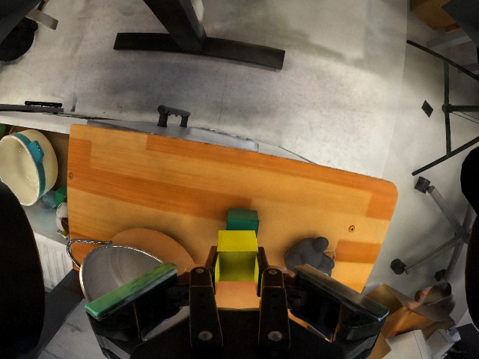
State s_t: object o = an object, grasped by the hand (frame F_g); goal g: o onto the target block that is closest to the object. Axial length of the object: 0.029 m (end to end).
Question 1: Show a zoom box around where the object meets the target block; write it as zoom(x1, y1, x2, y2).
zoom(180, 200, 280, 300)
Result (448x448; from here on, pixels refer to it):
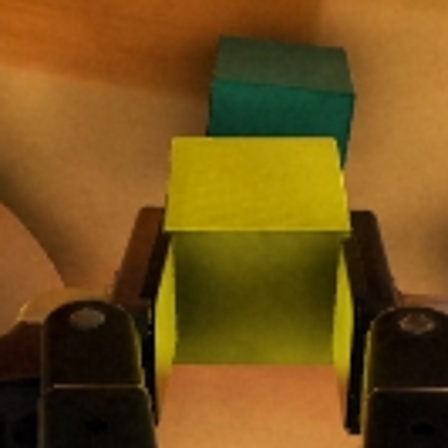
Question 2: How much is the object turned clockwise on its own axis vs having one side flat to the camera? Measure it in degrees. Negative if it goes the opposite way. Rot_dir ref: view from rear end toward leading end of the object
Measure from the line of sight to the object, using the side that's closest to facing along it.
+2
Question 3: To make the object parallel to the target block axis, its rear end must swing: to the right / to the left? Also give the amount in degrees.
2 degrees left
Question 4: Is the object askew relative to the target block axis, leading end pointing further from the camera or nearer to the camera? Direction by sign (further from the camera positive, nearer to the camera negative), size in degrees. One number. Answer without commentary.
-6
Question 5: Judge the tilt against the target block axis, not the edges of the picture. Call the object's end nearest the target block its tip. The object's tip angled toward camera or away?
toward
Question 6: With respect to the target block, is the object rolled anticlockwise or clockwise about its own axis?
anticlockwise
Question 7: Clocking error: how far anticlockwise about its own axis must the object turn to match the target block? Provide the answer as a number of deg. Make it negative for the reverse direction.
-5
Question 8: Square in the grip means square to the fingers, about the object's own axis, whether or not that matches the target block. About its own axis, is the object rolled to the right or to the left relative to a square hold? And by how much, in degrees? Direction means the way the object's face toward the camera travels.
0 degrees
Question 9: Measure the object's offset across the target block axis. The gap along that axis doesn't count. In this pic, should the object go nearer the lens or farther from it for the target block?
Farther
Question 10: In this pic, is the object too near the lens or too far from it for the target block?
Too near
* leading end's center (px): (253, 203)
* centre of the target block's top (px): (275, 152)
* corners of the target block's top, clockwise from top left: (211, 78), (357, 94), (336, 221), (197, 206)
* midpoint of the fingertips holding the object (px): (254, 250)
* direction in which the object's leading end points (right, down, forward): [-0.03, -0.31, 0.95]
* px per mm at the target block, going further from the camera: 4.4
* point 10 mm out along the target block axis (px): (276, 173)
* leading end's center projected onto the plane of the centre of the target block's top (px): (254, 145)
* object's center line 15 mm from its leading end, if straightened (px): (251, 243)
